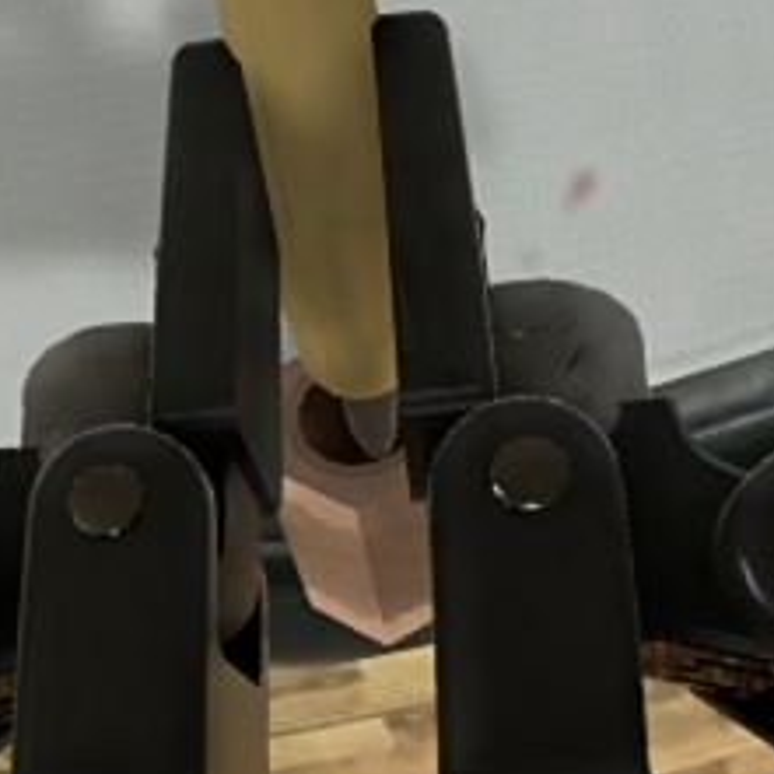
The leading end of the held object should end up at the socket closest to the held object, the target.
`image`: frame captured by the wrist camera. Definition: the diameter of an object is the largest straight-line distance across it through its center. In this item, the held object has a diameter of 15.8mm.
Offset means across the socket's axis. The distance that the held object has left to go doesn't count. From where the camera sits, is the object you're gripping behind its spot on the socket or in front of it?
In front

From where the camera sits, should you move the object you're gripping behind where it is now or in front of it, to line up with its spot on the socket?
Behind

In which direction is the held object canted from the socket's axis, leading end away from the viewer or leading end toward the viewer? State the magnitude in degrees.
toward, 5 degrees

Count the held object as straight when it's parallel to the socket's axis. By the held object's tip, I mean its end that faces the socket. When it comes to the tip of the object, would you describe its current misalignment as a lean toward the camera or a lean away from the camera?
Toward

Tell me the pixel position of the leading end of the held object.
(377, 447)

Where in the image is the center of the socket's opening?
(358, 412)

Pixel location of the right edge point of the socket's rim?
(418, 400)

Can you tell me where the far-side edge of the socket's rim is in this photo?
(348, 363)

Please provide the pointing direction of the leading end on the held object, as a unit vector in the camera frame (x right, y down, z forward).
[0.19, 0.73, 0.65]

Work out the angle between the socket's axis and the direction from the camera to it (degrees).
33 degrees

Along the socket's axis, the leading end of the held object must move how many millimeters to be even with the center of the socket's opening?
3.6 mm

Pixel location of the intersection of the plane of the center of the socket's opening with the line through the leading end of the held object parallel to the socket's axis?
(380, 460)
